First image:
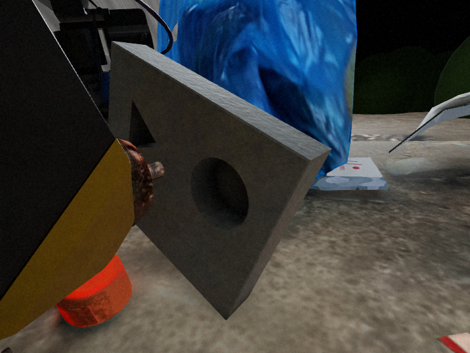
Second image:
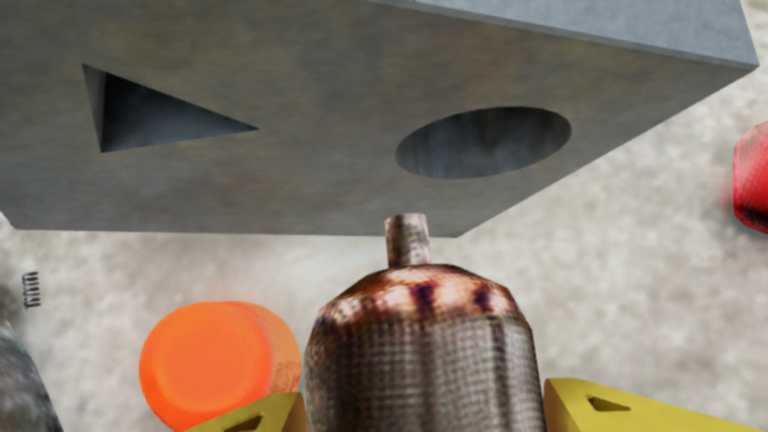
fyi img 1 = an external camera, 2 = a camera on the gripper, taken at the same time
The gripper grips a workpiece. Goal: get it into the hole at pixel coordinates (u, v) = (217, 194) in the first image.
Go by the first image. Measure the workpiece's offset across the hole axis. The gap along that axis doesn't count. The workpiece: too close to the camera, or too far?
Too far

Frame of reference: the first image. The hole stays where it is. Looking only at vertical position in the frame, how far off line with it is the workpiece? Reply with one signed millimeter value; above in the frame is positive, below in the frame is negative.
+19.0 mm

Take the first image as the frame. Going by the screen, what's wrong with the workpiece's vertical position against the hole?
It's high

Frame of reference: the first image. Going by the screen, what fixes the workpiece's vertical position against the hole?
Bring it lower
